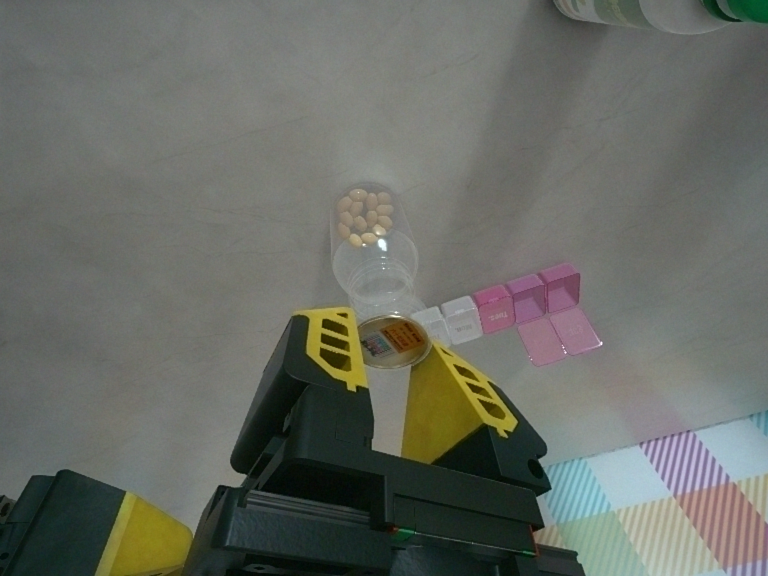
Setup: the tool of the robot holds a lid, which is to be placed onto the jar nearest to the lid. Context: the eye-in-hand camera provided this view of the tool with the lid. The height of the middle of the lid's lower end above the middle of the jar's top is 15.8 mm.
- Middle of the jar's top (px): (383, 301)
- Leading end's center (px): (387, 320)
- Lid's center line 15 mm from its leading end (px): (389, 344)
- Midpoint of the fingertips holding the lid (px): (384, 330)
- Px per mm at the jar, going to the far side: 1.4
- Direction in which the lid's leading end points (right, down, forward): [-0.03, -0.64, 0.77]
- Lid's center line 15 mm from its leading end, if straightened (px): (392, 344)
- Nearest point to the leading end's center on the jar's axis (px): (387, 323)
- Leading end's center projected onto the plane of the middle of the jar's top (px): (383, 298)
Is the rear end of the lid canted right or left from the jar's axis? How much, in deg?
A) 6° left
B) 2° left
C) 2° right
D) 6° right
A
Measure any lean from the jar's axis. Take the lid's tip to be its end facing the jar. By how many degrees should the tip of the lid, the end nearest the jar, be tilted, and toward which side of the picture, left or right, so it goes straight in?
6° to the left
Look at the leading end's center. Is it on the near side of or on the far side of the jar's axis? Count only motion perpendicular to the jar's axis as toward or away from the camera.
Near side
